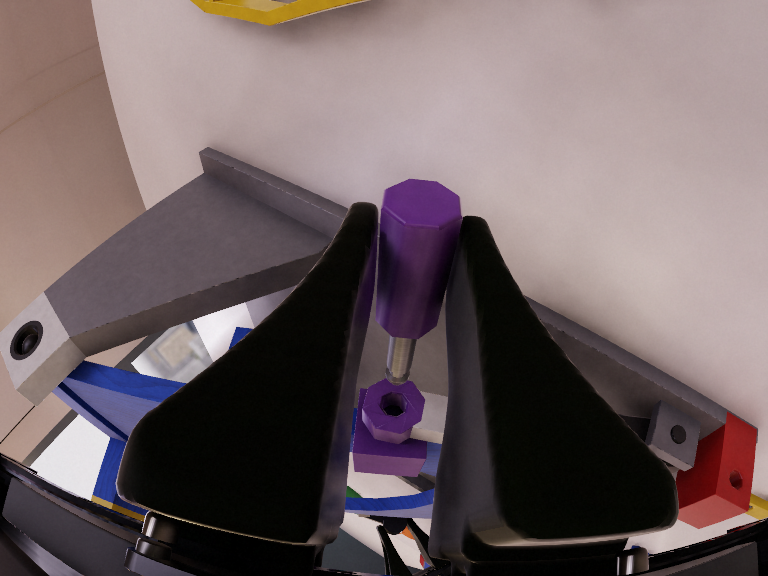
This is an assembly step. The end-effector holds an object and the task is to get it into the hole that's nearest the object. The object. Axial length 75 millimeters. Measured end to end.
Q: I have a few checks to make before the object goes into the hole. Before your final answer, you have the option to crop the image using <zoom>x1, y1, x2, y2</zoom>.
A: <zoom>320, 320, 450, 450</zoom>
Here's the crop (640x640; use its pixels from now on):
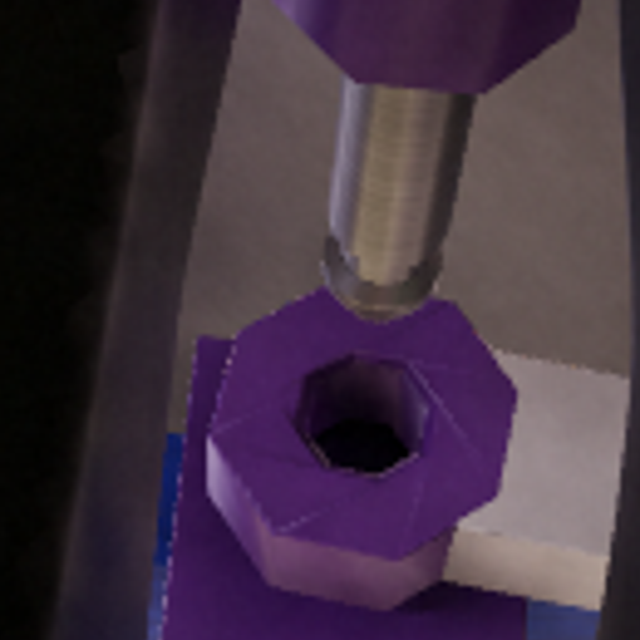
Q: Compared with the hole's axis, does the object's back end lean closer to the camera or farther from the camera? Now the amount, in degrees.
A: 1° closer
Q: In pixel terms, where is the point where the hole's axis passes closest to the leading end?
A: x=376, y=343
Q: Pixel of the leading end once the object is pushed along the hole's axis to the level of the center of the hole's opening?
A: x=367, y=372
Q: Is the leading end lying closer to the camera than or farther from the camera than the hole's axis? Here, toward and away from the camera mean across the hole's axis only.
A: farther
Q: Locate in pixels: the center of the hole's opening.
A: x=366, y=416
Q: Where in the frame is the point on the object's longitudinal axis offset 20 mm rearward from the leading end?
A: x=399, y=147
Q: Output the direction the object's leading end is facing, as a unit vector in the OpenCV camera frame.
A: [-0.04, 0.65, 0.76]
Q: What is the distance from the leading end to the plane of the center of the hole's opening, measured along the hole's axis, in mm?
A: 12
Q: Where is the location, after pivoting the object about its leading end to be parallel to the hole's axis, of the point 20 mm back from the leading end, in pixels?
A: x=396, y=141
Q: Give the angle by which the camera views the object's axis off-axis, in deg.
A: 28
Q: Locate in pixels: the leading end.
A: x=376, y=297
